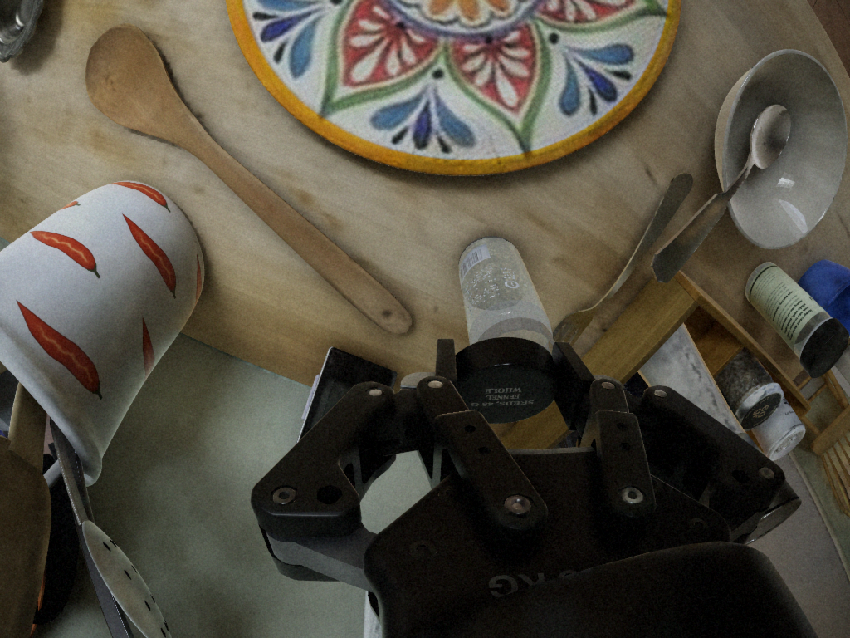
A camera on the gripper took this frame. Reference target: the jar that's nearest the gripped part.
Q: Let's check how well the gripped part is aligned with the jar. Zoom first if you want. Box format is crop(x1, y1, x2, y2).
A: crop(390, 250, 640, 500)
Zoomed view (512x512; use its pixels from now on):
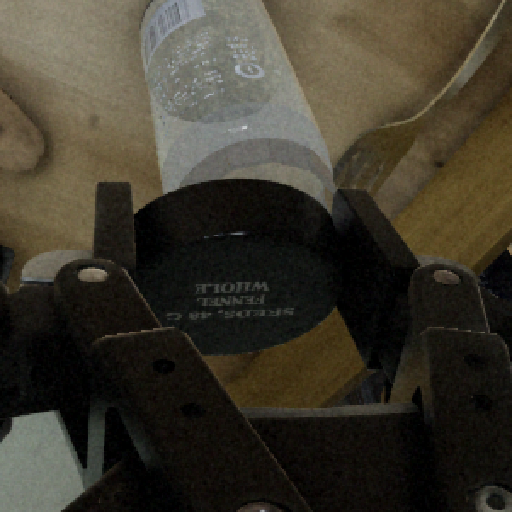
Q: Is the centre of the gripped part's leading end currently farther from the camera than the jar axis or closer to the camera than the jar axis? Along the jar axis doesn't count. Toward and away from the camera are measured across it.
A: closer
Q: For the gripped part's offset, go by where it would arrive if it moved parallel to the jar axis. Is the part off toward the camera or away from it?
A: toward
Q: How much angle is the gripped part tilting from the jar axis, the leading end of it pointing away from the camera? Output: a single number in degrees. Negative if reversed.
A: -9
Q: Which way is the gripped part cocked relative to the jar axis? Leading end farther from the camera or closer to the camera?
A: closer
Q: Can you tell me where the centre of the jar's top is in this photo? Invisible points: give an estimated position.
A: (259, 224)
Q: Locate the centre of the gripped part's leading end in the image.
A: (226, 249)
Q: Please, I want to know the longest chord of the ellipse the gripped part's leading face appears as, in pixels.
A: 219 px
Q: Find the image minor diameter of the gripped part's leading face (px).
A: 129 px
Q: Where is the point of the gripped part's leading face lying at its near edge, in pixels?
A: (204, 180)
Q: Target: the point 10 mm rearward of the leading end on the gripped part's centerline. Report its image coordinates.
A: (229, 289)
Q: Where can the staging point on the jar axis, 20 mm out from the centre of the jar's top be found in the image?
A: (275, 283)
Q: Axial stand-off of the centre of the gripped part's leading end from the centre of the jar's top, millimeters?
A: 21.0 mm
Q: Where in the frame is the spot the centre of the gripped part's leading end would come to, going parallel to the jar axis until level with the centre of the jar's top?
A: (212, 187)
